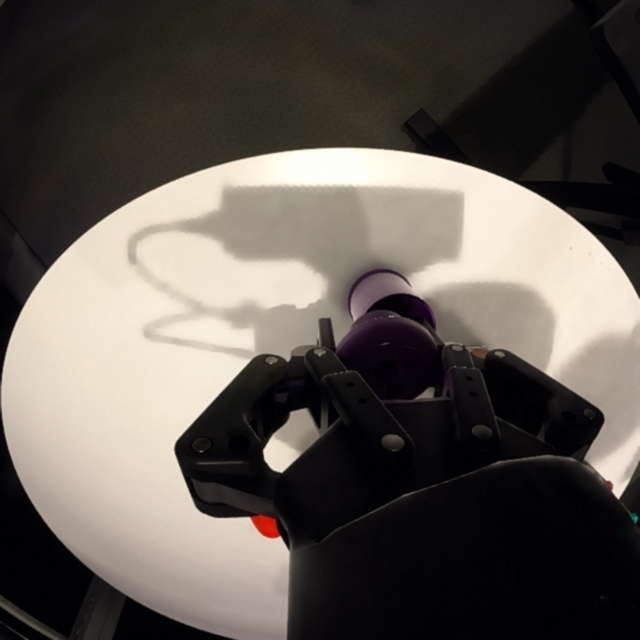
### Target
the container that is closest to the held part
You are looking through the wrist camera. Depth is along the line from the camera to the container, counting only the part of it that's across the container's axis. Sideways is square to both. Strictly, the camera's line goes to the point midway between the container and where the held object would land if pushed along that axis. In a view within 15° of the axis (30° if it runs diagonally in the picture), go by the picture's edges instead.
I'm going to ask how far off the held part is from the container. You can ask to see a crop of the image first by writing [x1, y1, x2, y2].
[250, 220, 440, 410]
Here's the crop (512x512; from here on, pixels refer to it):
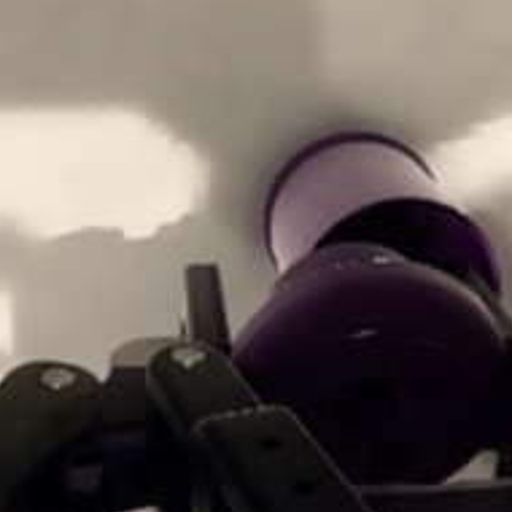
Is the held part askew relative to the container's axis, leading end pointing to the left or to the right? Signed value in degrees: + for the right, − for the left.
6
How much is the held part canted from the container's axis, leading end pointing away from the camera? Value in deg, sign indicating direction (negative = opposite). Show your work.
Leading end at (345, 311)
30 mm back along its center line: (376, 429)
If it were straight, that would be at (380, 394)
The difference has a component of 32.8 px further from the camera
At about 5.62 px/mm, that's 32.8 / 5.62 = 5.8 mm
Its tail end leans asin(5.8 / 30) = 11° that way, so its leading end points nearer to the camera
Answer: -11
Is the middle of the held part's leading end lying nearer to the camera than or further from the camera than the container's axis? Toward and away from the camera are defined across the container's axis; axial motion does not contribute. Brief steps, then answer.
Leading end at (345, 311), container at (400, 301)
Gap along the axis ≈ 16.1 mm
Pushed straight in, it lands at (331, 278)
Its miss has a component of 51.7 px nearer to the camera
Scale that way ≈ 4.63 px/mm
Offset = 51.7 / 4.63 = 11.2 mm
Answer: Nearer
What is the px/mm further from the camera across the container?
4.5
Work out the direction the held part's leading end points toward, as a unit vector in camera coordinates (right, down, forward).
[-0.02, -0.55, 0.83]
